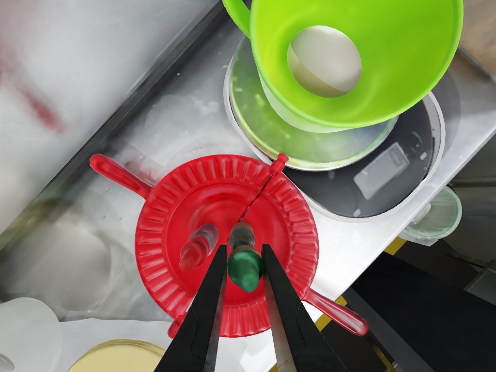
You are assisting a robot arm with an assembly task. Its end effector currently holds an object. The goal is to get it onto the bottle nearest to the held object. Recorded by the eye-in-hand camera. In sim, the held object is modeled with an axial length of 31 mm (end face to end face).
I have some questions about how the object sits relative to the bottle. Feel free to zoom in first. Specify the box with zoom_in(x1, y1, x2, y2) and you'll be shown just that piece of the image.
zoom_in(200, 210, 300, 310)
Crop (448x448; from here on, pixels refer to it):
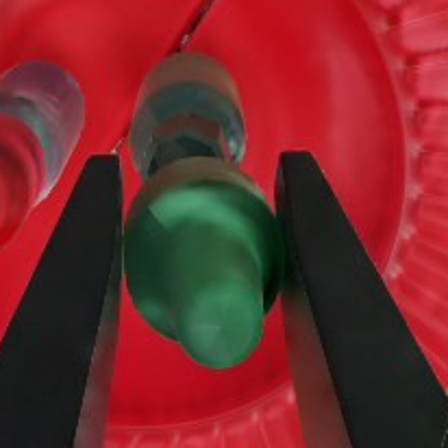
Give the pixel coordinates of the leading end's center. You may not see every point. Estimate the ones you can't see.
(198, 229)
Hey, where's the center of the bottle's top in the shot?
(184, 172)
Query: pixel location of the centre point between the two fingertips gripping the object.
(189, 171)
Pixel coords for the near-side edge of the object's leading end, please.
(208, 153)
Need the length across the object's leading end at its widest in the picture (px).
155 px
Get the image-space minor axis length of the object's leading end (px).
146 px
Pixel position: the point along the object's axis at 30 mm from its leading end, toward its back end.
(206, 320)
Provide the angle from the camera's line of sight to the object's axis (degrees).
16.5 degrees
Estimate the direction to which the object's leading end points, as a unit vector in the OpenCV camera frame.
[-0.05, 0.09, 0.99]
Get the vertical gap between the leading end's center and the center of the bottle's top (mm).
31.2 mm
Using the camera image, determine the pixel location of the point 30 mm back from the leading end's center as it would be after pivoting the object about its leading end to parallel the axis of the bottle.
(186, 345)
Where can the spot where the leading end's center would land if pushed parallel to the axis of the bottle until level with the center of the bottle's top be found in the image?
(205, 159)
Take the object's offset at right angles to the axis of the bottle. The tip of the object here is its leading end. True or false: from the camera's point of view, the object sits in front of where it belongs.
True
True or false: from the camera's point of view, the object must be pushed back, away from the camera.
True
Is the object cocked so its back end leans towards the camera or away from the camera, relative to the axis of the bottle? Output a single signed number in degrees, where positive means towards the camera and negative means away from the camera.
5.3
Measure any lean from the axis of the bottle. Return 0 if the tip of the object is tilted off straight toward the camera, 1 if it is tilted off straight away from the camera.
1
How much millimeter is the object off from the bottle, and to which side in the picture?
3.3 mm to the right
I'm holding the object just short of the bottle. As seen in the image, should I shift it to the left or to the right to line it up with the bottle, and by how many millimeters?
To the left, 3.3 mm
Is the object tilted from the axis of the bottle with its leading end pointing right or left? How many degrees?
Left, 3.2 degrees
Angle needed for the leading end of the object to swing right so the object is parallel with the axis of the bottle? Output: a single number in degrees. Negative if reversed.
3.2
